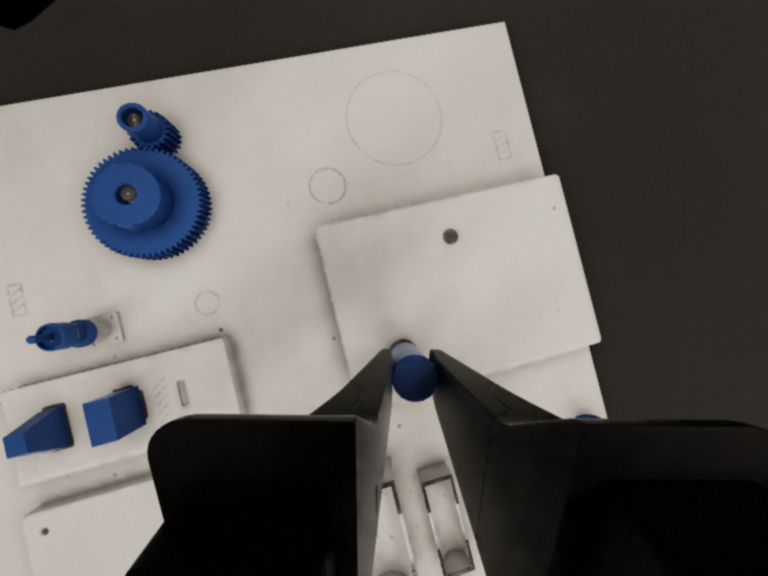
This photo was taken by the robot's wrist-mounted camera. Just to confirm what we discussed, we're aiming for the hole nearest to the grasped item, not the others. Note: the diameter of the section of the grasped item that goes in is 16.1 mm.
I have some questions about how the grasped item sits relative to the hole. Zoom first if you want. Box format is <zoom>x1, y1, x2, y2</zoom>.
<zoom>360, 330, 480, 450</zoom>
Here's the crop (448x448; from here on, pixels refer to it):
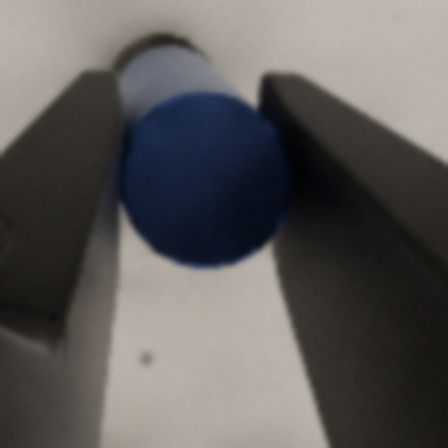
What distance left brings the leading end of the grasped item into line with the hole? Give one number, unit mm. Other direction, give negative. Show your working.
Leading end at (169, 101), hole at (161, 89)
Gap along the axis ≈ 7.6 mm
Pushed straight in, it lands at (161, 90)
Its miss has a component of 0.1 px right
Scale that way ≈ 6.53 px/mm
Offset = 0.1 / 6.53 = 0.0 mm
Answer: 0.0
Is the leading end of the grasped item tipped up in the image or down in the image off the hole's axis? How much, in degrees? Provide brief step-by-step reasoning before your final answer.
Leading end at (169, 101)
50 mm back along its center line: (205, 178)
If it were straight, that would be at (252, 227)
The difference has a component of 48.5 px up in the image
At about 10.94 px/mm, that's 48.5 / 10.94 = 4.4 mm
Its back end leans asin(4.4 / 50) = 5° that way, so its leading end points down in the image
Answer: down, 5 degrees
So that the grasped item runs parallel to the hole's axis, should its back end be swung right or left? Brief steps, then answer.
Leading end at (169, 101)
50 mm back along its center line: (205, 178)
If it were straight, that would be at (252, 227)
The difference has a component of 46.0 px left
At about 10.67 px/mm, that's 46.0 / 10.67 = 4.3 mm
Its back end leans asin(4.3 / 50) = 5° that way, so its leading end points right
Answer: right
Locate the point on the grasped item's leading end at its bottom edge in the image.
(170, 159)
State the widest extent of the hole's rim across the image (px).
112 px
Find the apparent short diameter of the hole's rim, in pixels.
109 px
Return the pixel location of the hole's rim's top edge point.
(161, 33)
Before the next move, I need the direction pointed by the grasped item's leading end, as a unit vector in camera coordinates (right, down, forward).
[0.02, 0.12, 0.99]
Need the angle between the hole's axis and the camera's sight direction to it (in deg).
15 degrees
